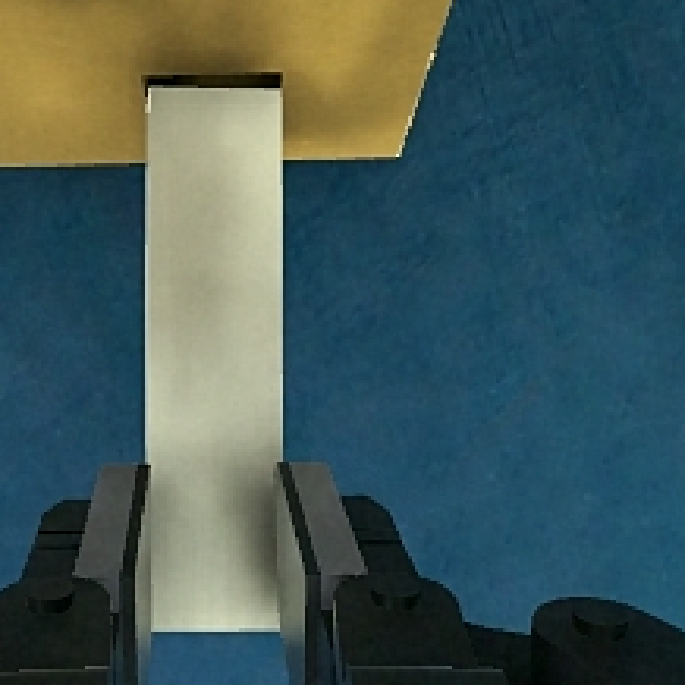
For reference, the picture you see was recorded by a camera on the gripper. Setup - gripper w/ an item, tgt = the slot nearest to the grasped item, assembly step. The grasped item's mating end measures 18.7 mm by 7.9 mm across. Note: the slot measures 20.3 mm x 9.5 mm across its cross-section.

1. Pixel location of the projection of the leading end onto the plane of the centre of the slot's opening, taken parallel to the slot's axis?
(212, 77)

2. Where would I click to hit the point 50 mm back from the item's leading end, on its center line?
(212, 443)

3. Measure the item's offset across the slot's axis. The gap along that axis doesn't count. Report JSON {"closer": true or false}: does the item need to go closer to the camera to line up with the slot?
{"closer": false}

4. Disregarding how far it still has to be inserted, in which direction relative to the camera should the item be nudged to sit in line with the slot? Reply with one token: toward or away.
away

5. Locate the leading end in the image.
(212, 96)

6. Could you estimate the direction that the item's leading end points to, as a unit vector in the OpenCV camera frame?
[0.00, -1.00, 0.08]

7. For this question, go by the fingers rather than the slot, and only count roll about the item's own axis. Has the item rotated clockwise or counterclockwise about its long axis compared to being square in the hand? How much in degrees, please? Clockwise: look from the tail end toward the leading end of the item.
clockwise, 5°

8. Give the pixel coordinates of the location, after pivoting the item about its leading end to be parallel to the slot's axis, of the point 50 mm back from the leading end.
(216, 437)

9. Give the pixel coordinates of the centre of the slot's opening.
(212, 90)

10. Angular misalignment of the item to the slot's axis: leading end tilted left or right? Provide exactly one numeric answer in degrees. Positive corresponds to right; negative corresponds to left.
1

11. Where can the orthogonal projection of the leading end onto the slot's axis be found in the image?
(212, 108)

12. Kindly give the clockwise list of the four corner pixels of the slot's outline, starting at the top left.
(141, 76), (282, 72), (279, 103), (146, 107)

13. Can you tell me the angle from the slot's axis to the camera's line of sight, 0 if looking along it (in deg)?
62°

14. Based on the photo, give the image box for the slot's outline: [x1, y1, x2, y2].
[141, 72, 282, 107]

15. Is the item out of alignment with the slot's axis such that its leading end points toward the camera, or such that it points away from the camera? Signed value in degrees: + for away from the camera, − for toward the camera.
-11

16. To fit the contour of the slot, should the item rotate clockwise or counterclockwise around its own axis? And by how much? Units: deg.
counterclockwise, 7°

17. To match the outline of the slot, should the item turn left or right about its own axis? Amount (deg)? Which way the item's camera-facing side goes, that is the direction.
left, 7°
